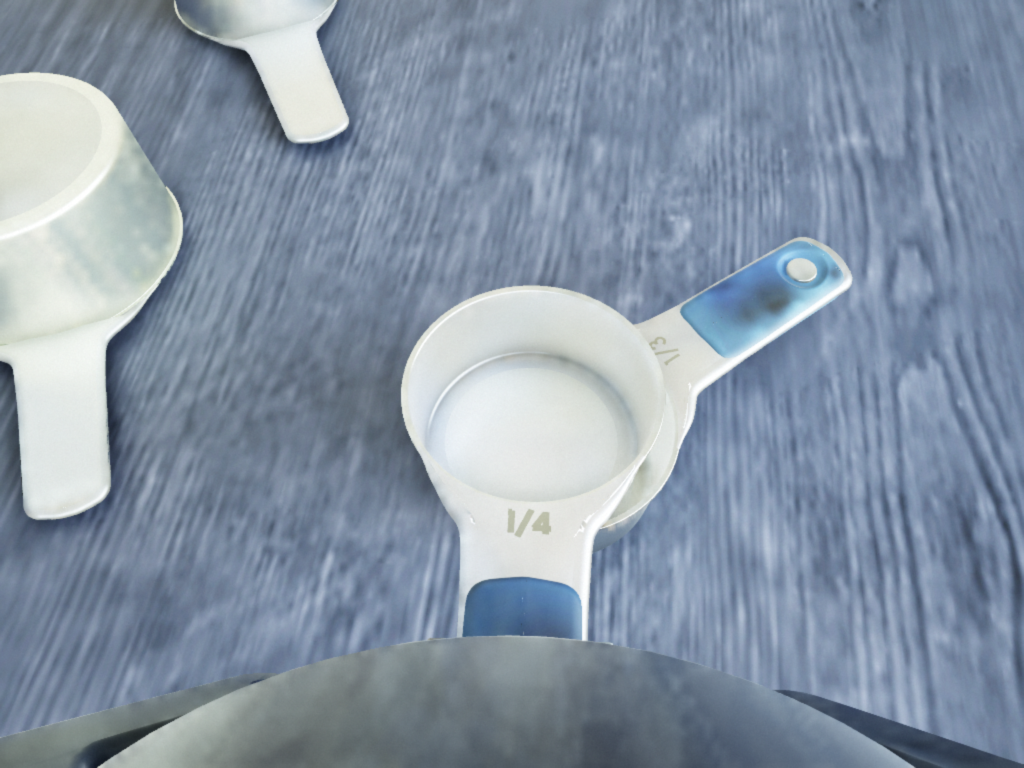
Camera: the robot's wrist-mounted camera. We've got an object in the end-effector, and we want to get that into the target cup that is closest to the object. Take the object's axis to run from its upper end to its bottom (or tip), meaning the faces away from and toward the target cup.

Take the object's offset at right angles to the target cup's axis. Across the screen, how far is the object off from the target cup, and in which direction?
7.1 mm to the left
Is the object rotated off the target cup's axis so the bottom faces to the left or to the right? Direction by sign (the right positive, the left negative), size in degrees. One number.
-1
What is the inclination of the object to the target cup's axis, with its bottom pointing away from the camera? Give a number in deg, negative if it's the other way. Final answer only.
-1
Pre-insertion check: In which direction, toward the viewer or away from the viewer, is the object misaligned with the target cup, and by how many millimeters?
Toward the viewer, 12.7 mm
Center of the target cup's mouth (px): (558, 420)
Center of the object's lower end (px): (531, 440)
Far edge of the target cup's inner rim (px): (561, 326)
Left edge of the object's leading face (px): (423, 436)
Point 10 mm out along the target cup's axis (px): (559, 401)
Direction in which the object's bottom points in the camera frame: [0.00, 0.55, 0.84]
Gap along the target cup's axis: 11.4 mm
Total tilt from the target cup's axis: 2°
